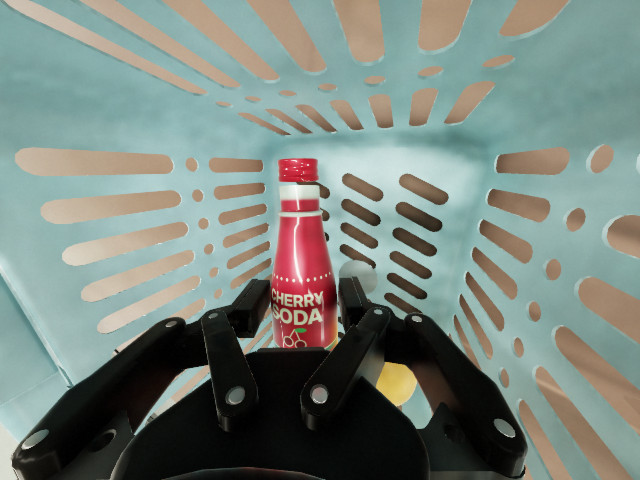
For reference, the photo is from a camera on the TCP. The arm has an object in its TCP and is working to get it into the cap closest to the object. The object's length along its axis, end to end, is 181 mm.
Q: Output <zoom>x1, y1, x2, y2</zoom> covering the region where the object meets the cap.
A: <zoom>220, 170, 370, 320</zoom>
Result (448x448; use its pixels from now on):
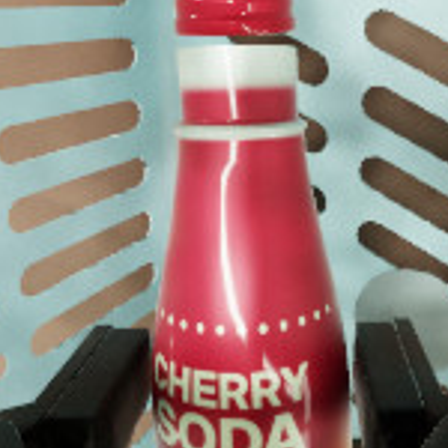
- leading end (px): [237, 49]
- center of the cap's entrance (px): [236, 33]
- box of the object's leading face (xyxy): [177, 44, 296, 53]
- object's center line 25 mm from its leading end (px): [242, 152]
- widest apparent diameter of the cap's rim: 110 px
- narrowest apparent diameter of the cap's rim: 5 px
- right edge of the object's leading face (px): [296, 48]
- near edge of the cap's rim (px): [236, 35]
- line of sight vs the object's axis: 86°
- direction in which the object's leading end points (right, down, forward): [-0.02, -0.98, -0.20]
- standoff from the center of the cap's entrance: 3.1 mm
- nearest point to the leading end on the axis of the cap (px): [236, 44]
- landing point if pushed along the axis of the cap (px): [236, 36]

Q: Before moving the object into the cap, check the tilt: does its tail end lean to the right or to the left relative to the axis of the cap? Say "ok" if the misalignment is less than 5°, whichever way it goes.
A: ok

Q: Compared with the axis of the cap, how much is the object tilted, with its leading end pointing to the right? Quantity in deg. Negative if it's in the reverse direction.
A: 1

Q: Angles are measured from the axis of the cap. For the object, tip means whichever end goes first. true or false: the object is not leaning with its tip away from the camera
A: false

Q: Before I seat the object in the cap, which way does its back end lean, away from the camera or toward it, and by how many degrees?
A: Toward the camera, by 8 degrees.

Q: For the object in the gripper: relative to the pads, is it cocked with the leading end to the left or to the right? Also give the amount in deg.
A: 0°
